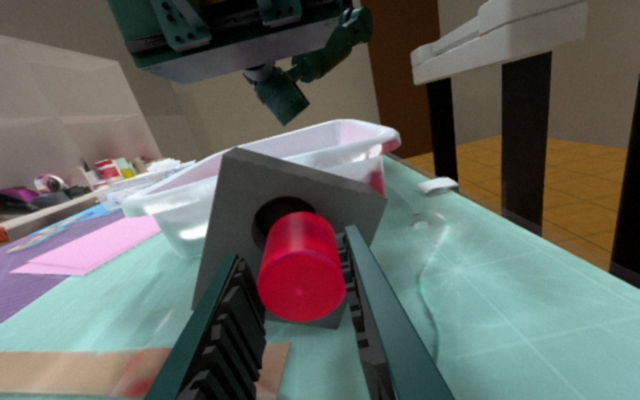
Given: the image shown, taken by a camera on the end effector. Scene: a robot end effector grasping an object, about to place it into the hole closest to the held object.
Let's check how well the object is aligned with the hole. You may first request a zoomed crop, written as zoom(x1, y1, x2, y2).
zoom(200, 140, 390, 330)
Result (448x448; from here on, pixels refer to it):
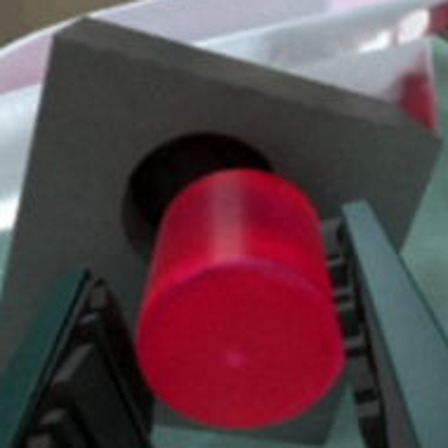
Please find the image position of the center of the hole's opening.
(203, 210)
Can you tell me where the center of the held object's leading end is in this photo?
(239, 240)
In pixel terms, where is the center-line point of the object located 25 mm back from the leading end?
(239, 337)
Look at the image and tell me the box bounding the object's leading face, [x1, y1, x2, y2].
[158, 168, 319, 305]
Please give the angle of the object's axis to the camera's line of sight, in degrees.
32°
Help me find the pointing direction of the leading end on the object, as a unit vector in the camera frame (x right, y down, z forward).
[-0.07, -0.39, 0.92]
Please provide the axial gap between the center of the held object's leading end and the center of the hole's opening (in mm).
8.1 mm
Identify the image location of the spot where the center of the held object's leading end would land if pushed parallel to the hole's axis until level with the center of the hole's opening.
(236, 221)
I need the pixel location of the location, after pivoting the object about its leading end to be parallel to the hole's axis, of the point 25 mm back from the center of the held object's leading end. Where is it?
(253, 323)
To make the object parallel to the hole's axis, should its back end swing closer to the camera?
yes
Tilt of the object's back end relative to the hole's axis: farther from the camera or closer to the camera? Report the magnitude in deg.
farther, 5°
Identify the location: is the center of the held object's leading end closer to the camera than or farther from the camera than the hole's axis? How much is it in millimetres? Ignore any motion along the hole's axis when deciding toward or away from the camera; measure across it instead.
farther, 3.1 mm
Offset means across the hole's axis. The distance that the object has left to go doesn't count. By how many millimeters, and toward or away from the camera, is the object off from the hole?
3.1 mm away from the camera.
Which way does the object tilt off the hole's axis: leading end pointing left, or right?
right
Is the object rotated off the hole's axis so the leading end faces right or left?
right
